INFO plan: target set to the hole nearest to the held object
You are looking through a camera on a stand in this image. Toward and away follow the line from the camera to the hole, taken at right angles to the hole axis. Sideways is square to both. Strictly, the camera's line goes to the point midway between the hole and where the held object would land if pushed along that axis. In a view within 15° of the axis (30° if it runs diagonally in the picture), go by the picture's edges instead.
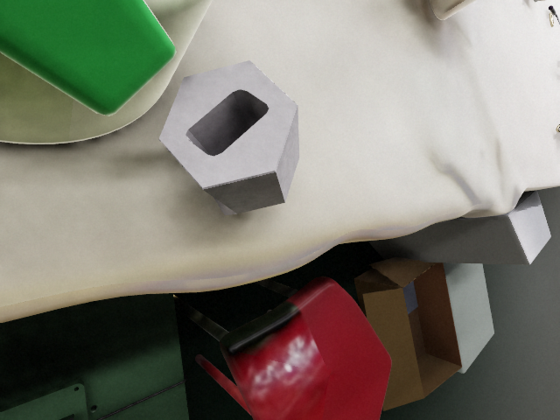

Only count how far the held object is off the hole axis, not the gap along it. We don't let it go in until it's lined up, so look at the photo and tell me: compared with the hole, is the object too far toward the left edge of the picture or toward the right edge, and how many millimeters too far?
Toward the left edge, 13.0 mm
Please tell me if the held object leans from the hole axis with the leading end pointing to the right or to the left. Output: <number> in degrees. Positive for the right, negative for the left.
4.1
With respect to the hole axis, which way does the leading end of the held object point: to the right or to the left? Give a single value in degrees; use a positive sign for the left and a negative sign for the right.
-4.1
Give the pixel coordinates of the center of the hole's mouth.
[227, 121]
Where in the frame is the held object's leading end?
[131, 77]
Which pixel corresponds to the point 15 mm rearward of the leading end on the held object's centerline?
[67, 17]
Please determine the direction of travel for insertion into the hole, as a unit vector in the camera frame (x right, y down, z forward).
[0.08, 0.18, 0.98]
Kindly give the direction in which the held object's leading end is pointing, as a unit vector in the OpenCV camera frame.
[0.15, 0.15, 0.98]
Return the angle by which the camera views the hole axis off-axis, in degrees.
32.3 deg
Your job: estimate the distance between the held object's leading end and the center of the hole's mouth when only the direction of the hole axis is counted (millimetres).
28.0 mm
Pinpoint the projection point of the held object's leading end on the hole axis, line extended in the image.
[190, 55]
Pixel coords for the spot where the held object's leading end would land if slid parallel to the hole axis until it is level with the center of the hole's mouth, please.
[186, 135]
